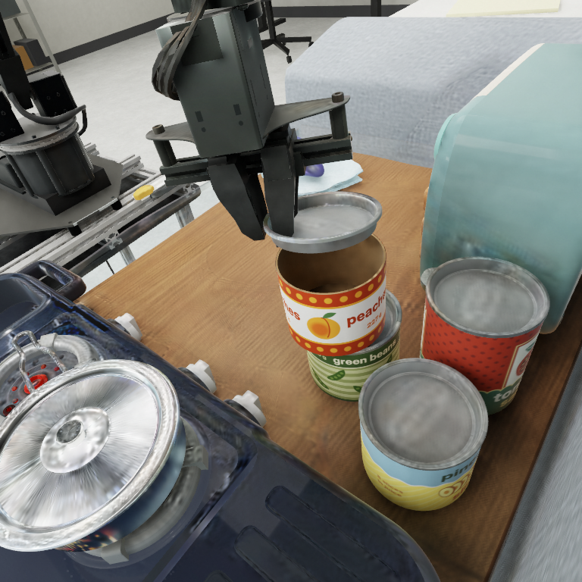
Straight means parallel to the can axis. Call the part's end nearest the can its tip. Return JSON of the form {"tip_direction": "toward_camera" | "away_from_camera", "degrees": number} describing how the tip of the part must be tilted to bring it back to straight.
{"tip_direction": "away_from_camera", "degrees": 11}
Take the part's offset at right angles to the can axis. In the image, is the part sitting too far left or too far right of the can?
Left
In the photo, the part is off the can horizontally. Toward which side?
The left side
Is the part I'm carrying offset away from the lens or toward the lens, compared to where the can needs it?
It's offset away from the lens.
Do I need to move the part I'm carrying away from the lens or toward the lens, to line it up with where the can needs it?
I need to move it toward the lens.
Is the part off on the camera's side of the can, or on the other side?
the other side
